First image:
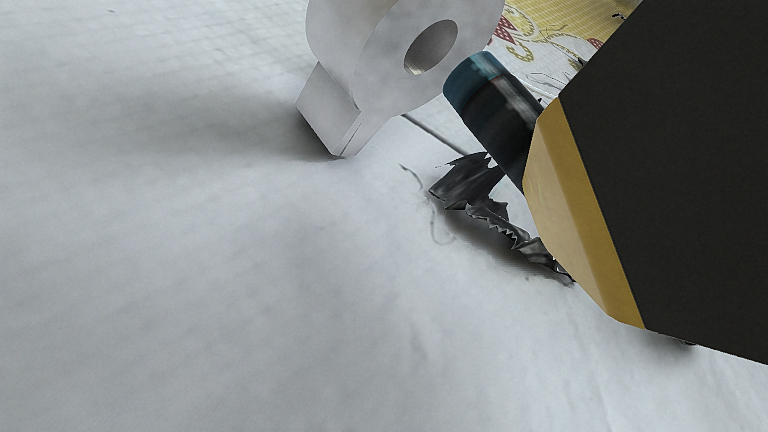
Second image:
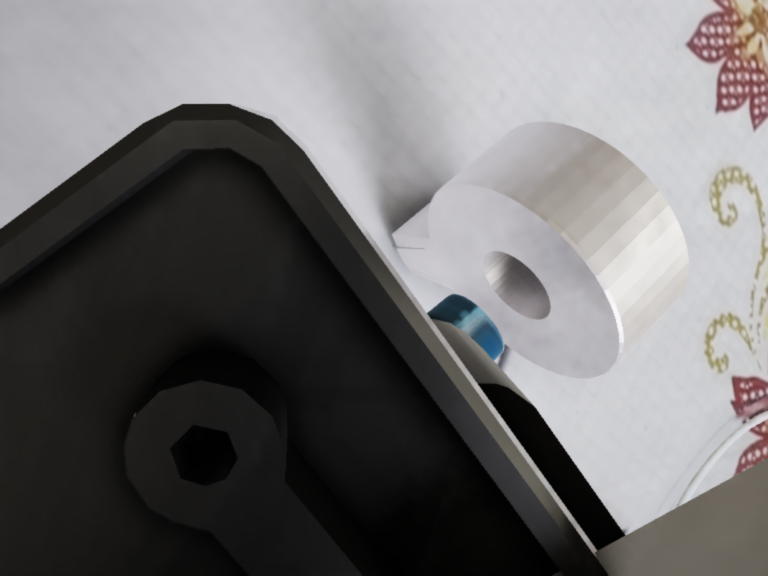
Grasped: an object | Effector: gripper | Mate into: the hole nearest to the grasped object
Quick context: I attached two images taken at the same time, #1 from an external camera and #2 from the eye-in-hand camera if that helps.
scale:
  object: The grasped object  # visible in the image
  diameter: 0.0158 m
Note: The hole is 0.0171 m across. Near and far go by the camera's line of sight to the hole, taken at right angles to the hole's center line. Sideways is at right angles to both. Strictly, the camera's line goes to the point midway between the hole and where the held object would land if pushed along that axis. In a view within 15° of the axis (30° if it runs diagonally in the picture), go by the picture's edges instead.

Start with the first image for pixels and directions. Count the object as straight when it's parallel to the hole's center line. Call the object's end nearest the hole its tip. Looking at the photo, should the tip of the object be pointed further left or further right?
It should be pointed further left.

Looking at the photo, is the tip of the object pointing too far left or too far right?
It's pointing too far right.

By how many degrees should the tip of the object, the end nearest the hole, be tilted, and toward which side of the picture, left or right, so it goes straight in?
2° to the left

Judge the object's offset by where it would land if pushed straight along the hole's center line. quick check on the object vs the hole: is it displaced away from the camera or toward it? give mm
toward the camera, 2.6 mm

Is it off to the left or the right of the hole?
right

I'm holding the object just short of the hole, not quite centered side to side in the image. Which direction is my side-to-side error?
Rightward.
